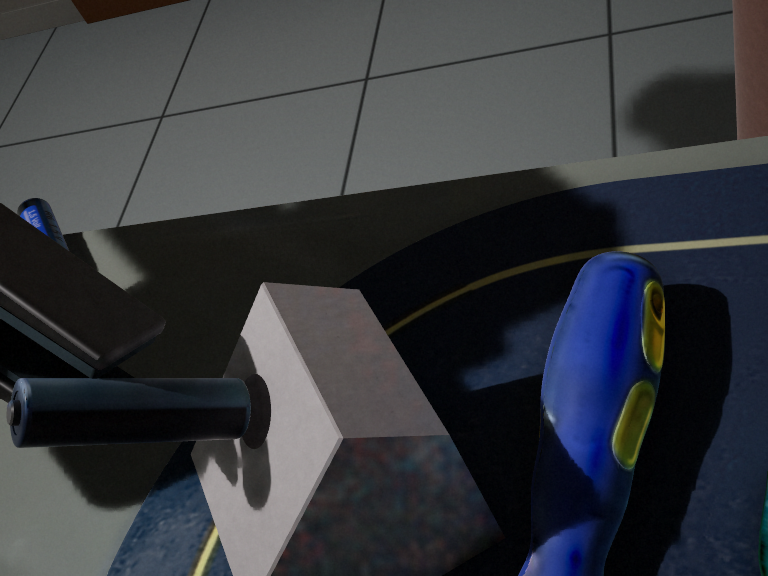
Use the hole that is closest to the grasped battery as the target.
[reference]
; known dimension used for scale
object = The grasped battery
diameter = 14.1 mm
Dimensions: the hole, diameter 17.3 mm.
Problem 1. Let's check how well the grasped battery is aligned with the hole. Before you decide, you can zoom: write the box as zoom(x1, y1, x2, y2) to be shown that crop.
zoom(50, 240, 380, 570)
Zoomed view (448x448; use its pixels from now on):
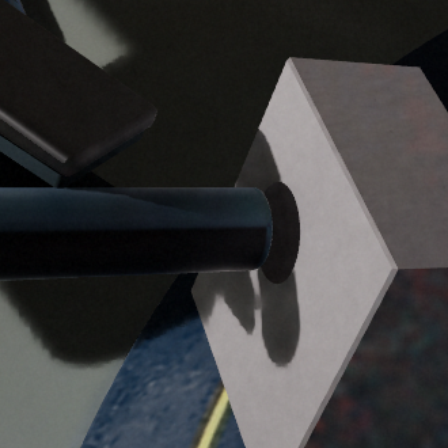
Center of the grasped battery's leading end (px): (256, 228)
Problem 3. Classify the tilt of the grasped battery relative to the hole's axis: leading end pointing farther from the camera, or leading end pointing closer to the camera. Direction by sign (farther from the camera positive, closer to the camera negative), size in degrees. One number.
0
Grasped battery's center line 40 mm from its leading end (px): (16, 233)
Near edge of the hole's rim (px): (300, 232)
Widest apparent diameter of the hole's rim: 102 px
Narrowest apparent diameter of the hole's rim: 45 px
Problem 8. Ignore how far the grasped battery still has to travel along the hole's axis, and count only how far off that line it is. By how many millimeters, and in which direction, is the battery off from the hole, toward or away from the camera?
2.1 mm away from the camera
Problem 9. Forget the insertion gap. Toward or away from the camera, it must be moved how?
Toward the camera
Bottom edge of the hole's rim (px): (276, 283)
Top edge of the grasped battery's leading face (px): (256, 187)
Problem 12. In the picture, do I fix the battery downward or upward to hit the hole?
Fix it downward in the picture.
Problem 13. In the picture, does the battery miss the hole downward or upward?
It misses upward in the picture.
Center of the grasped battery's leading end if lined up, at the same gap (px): (261, 232)
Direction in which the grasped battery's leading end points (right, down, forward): [0.82, 0.06, 0.56]
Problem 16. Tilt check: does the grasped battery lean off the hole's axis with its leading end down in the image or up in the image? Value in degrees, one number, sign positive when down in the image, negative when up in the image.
-1
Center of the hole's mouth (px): (276, 232)
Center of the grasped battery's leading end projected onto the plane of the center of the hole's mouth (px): (271, 228)
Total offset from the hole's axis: 2.2 mm
